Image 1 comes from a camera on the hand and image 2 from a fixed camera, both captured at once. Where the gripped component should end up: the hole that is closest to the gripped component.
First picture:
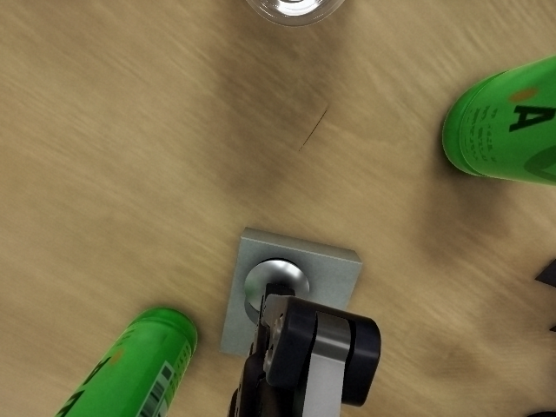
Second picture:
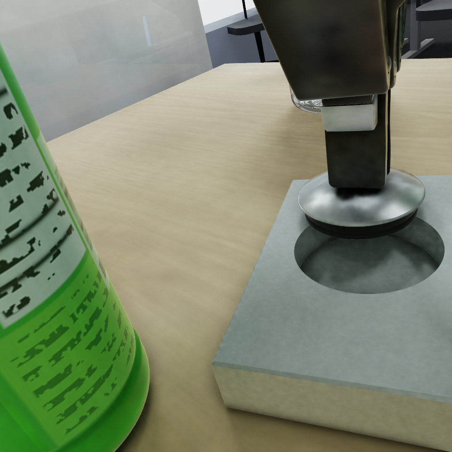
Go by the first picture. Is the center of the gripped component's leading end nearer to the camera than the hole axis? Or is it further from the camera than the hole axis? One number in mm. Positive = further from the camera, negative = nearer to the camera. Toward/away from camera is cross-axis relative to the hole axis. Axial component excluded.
-24.2

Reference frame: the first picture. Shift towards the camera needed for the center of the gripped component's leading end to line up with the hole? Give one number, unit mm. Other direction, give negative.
-24.2

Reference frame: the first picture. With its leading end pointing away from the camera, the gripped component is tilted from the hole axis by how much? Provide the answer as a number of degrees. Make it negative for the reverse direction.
1
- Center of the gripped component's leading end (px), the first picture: (277, 282)
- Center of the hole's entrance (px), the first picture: (275, 305)
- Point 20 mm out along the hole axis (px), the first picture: (274, 324)
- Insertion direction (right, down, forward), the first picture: [0.03, -0.28, 0.96]
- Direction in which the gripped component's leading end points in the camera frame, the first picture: [0.02, -0.27, 0.96]
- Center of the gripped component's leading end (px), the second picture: (359, 209)
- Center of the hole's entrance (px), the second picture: (365, 245)
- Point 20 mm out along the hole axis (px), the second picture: (362, 200)
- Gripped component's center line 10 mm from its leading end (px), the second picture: (358, 188)
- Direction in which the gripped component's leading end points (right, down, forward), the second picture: [0.20, 0.83, 0.52]
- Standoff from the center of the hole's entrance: 1.5 mm
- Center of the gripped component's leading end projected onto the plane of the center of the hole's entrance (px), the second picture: (359, 212)
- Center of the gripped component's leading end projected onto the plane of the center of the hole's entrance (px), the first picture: (277, 281)
